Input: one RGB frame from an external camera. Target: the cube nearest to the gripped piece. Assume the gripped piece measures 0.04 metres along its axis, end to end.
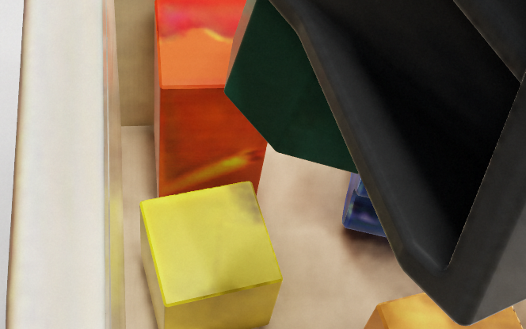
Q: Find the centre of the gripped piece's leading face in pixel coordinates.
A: [322, 92]

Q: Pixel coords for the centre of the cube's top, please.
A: [210, 239]

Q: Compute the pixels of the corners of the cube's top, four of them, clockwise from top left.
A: [138, 199], [251, 178], [284, 280], [164, 307]

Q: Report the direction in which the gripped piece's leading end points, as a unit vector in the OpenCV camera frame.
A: [-0.30, 0.62, 0.73]

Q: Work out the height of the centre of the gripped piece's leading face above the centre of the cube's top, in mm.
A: 59 mm

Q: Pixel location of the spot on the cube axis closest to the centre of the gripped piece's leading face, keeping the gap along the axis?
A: [229, 91]

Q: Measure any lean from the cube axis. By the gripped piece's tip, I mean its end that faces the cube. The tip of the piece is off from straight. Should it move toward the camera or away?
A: away

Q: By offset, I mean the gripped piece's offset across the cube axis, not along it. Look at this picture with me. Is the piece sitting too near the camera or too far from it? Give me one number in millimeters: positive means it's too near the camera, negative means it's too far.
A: -4 mm

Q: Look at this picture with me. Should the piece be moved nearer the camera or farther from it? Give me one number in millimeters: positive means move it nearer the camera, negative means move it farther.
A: +4 mm

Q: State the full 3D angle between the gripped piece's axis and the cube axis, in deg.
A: 13 deg
